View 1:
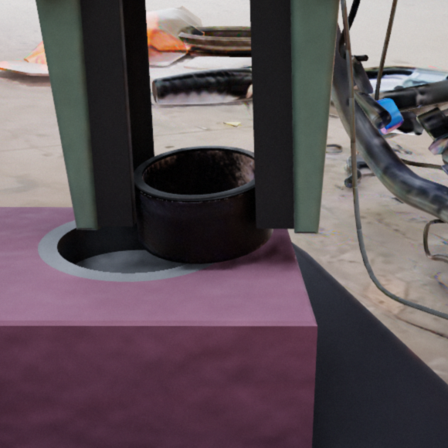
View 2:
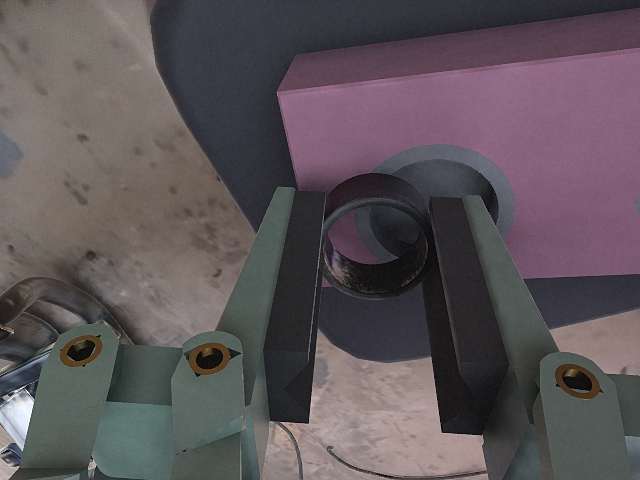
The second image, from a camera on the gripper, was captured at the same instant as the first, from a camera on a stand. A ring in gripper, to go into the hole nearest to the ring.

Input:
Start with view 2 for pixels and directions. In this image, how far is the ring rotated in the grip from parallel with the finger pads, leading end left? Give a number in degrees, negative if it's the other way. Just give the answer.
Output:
0
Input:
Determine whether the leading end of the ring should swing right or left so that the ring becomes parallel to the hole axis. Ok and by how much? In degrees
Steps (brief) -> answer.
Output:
Leading end at [373, 224]
10 mm back along its center line: [374, 243]
If it were straight, that would be at [371, 247]
The difference has a component of 2.8 px right
At about 4.01 px/mm, that's 2.8 / 4.01 = 0.7 mm
Its back end leans asin(0.7 / 10) = 4° that way, so its leading end points left
=> Right, 4°
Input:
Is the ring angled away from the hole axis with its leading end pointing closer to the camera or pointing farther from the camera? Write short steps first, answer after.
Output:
If it were straight, the ring would be seen about 35° from end-on
It's seen about 28° from end-on
Its back end leans 35 - 28 = 7° closer to the camera, so its leading end points farther from the camera
=> Farther
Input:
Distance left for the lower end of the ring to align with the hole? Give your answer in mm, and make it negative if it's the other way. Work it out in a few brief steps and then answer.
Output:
Leading end at [373, 224], hole at [432, 215]
Gap along the axis ≈ 3.1 mm
Pushed straight in, it lands at [373, 217]
Its miss has a component of 58.9 px left
Scale that way ≈ 3.77 px/mm
Offset = 58.9 / 3.77 = 15.6 mm
=> -15.6
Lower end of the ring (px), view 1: [205, 230]
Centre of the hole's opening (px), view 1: [134, 242]
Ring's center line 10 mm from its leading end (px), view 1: [202, 188]
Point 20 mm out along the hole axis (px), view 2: [437, 264]
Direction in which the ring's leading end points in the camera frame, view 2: [0.06, -0.50, 0.87]
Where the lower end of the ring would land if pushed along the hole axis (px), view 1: [205, 243]
